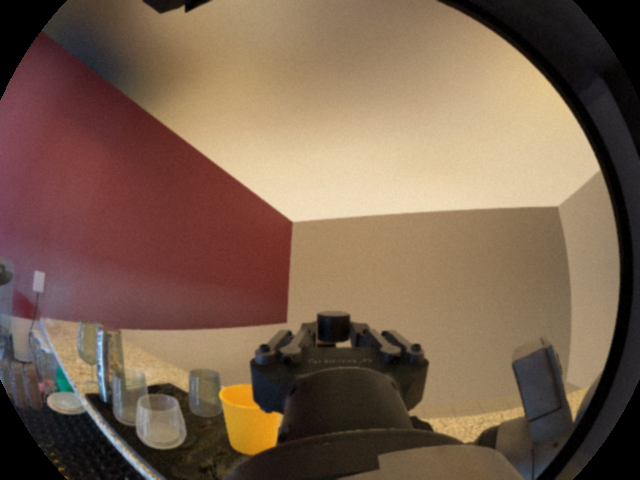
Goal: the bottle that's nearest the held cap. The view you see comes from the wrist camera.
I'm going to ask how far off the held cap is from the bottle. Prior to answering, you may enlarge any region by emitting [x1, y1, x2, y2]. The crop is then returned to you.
[290, 280, 390, 380]
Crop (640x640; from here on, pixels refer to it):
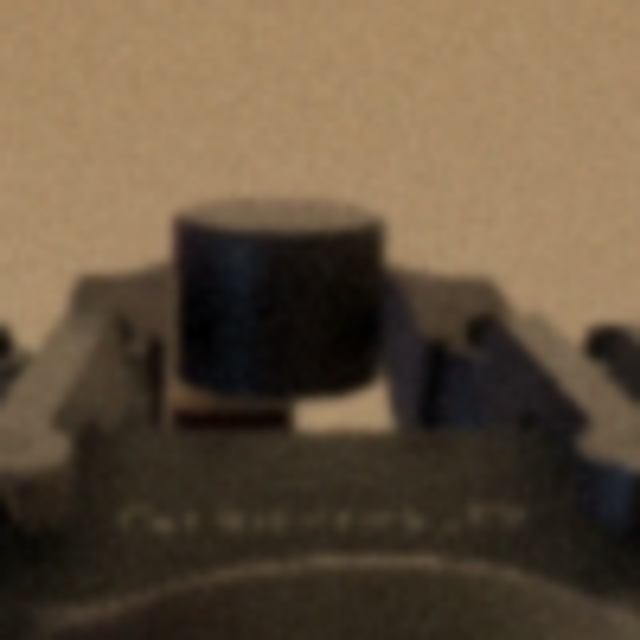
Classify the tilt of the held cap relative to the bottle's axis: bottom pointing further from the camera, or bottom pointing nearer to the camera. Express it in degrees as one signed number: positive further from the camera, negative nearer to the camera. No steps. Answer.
8
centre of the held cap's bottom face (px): (276, 371)
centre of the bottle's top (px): (205, 397)
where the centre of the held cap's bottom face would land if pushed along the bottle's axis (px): (274, 411)
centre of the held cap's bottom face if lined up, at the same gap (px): (206, 359)
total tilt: 8 degrees
